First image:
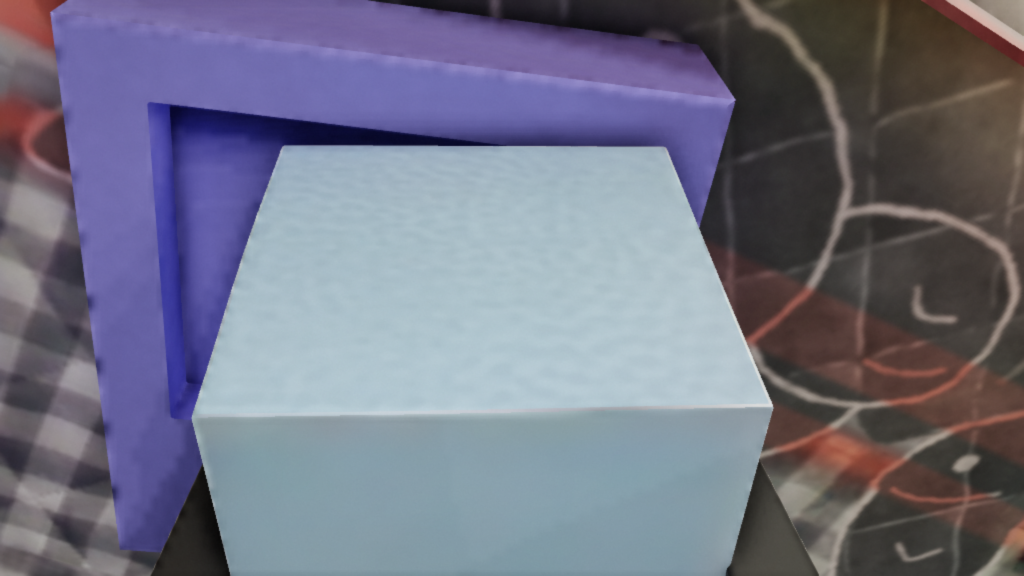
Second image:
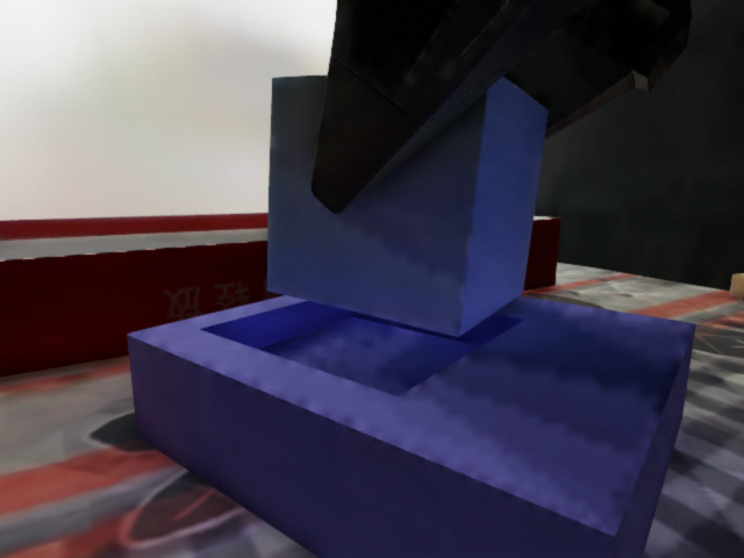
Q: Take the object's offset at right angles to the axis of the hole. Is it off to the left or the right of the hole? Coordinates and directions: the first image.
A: right
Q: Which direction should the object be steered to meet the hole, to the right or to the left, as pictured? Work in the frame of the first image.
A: It should be steered to the left.
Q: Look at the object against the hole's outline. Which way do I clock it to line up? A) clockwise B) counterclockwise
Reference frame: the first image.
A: A
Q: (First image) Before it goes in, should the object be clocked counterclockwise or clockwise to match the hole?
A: clockwise
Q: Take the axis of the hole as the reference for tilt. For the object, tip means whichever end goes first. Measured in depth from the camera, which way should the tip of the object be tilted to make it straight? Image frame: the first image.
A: Away from the camera
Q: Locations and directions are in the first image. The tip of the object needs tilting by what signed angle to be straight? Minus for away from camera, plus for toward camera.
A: -3°
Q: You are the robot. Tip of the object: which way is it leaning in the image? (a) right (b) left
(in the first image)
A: b
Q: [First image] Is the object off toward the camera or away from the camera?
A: toward the camera
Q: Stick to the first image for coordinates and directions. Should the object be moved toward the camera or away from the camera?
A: away from the camera
